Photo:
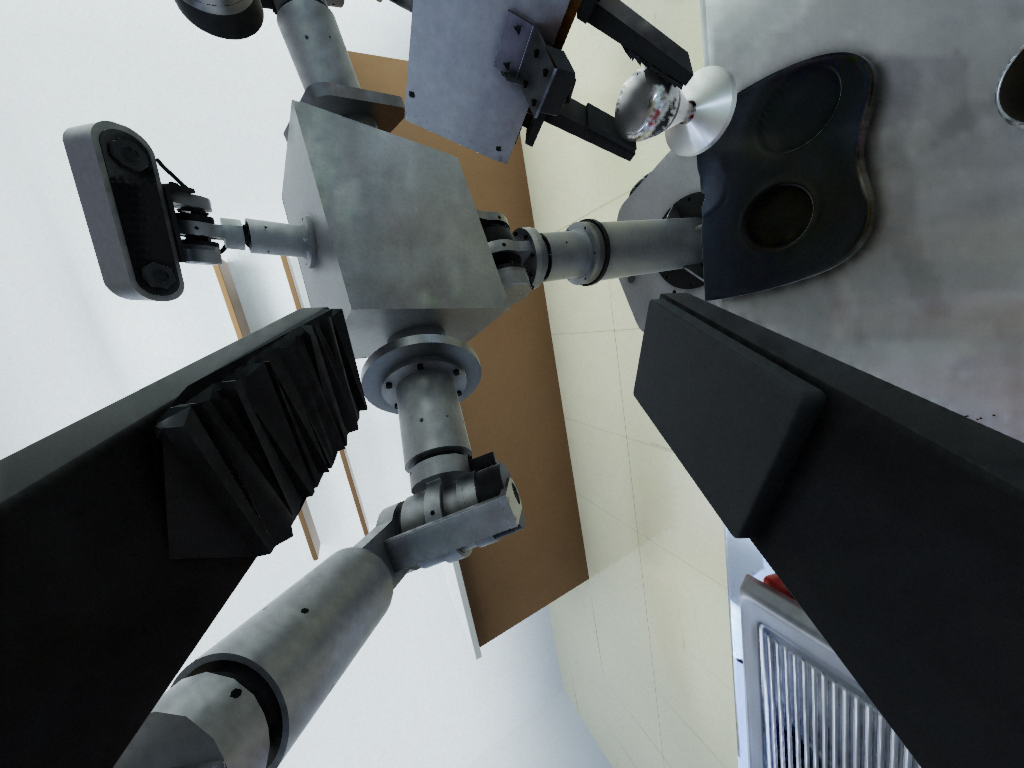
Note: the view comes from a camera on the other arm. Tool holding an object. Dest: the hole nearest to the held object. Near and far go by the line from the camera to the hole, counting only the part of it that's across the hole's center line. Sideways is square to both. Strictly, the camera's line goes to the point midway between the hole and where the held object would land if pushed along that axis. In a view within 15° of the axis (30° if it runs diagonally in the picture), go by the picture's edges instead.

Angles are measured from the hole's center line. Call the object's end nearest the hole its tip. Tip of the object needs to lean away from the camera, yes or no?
No
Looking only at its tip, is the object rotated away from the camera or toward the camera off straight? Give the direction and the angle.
Away from the camera, 4°
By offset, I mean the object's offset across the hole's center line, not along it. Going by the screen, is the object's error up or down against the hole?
The error is down on the screen.
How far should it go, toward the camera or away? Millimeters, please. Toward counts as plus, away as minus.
+8.9 mm
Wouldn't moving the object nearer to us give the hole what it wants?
Yes
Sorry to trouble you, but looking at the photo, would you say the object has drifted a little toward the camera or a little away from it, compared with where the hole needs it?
away
